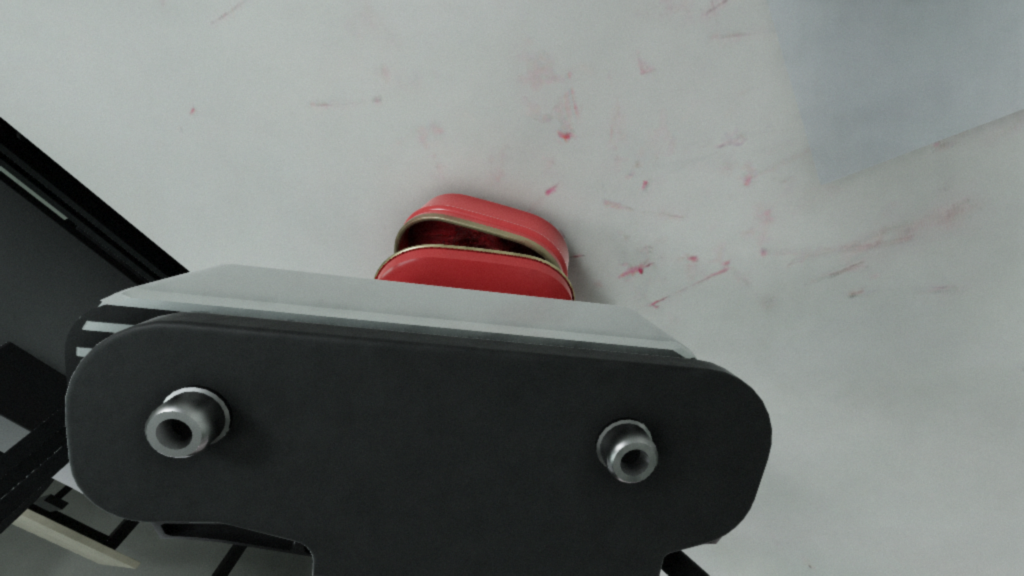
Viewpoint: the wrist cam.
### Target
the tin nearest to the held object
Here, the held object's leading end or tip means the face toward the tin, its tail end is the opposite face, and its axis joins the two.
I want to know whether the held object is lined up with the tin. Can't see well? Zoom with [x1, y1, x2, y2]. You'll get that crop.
[270, 100, 730, 560]
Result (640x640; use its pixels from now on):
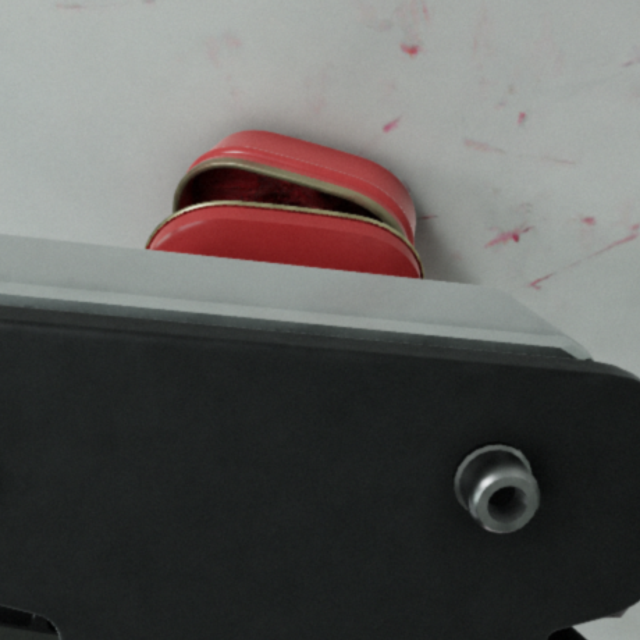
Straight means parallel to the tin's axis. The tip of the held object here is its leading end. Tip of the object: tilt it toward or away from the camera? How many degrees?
Toward, 7°
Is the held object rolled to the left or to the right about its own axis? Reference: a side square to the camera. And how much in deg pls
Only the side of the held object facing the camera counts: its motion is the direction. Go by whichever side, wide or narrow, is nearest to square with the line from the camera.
right, 2°
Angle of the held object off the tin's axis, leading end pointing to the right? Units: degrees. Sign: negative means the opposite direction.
-15
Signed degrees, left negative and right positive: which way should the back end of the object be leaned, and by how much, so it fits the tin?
-15°
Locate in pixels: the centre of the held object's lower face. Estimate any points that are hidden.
(274, 366)
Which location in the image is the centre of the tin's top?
(276, 323)
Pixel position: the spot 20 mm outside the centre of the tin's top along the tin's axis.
(257, 364)
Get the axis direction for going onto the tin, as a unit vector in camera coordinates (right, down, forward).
[0.25, -0.62, 0.74]
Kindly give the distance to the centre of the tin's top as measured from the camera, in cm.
21.9 cm
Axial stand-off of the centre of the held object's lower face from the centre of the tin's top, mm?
18.9 mm
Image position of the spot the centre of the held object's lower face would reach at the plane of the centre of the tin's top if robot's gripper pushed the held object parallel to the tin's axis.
(291, 328)
